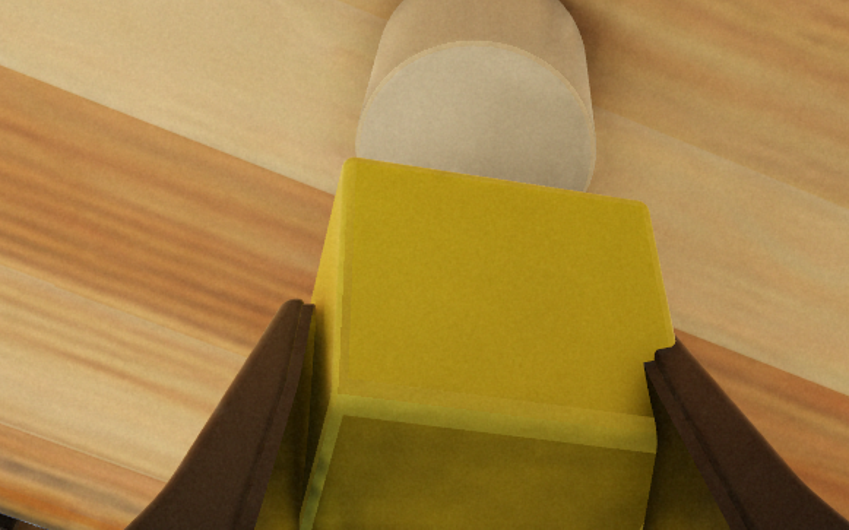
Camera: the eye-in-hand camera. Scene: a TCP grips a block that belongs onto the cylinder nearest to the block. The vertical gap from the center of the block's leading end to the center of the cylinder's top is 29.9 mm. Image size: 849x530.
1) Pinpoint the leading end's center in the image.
(464, 280)
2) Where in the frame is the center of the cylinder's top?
(475, 155)
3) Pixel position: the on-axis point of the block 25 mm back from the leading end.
(474, 488)
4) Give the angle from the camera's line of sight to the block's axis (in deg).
45°
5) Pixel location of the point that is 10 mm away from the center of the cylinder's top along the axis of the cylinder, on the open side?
(472, 192)
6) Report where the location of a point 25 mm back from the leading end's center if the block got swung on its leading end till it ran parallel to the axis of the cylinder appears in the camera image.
(452, 432)
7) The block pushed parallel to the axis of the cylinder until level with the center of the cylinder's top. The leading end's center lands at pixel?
(473, 155)
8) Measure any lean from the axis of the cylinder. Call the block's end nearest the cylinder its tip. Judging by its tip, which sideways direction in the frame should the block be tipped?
Right
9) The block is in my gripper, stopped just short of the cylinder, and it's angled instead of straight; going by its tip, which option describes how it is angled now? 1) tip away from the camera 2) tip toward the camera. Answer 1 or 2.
2
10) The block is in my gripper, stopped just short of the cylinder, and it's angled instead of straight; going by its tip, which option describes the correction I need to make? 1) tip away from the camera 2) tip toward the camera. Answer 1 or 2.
1
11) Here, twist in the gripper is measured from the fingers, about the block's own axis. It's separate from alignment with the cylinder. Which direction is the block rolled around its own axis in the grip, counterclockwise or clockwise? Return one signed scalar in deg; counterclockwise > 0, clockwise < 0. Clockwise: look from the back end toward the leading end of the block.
-11
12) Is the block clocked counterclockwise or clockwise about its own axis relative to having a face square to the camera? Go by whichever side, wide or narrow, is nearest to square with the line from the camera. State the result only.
Clockwise
